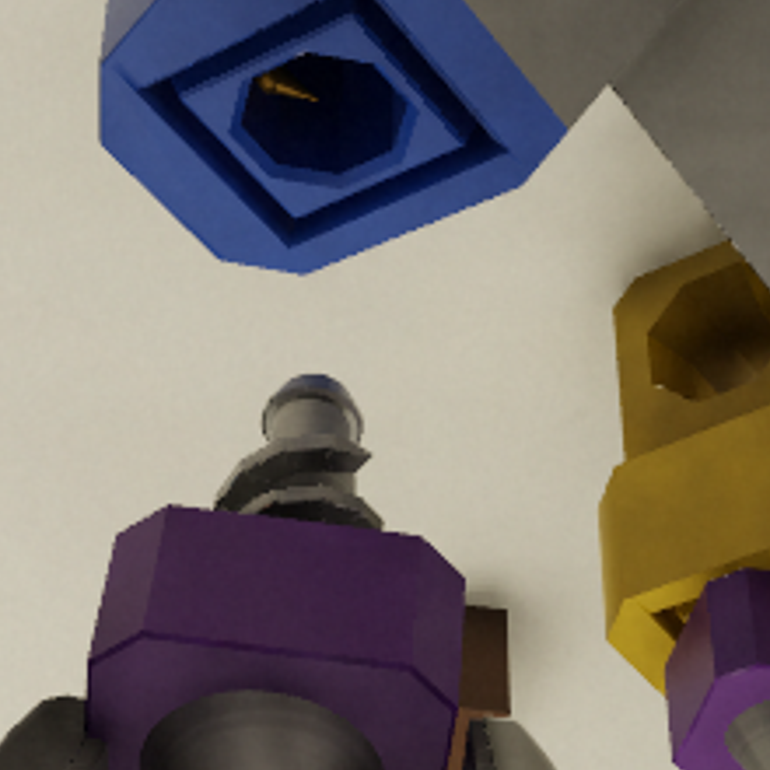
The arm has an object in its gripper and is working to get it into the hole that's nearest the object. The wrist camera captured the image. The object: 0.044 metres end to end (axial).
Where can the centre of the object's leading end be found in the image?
[315, 400]
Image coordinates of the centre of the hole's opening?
[323, 121]
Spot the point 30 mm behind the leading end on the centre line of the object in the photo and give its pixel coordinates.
[269, 723]
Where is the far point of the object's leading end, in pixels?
[313, 434]
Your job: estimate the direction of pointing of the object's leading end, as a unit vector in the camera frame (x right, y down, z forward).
[0.08, -0.61, 0.79]
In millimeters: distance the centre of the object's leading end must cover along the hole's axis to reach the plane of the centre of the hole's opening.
24.5 mm
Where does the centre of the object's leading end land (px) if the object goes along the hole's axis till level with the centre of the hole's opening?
[323, 150]
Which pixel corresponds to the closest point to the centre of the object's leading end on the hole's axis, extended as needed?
[315, 371]
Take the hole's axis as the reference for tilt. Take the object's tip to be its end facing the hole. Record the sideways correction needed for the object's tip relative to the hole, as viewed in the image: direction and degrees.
Left, 4°
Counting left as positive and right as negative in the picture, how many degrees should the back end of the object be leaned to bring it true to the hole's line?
-4°
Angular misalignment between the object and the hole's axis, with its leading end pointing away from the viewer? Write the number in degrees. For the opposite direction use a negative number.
11
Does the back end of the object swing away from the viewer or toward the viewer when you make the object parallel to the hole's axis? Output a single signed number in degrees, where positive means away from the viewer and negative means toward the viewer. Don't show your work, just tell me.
11
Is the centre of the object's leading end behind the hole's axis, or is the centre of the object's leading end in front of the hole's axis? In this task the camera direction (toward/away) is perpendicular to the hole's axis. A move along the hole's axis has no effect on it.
behind
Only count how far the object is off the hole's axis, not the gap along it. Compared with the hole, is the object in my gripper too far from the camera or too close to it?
It's too far from the camera.
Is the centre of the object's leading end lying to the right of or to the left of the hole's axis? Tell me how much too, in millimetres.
right, 0.1 mm
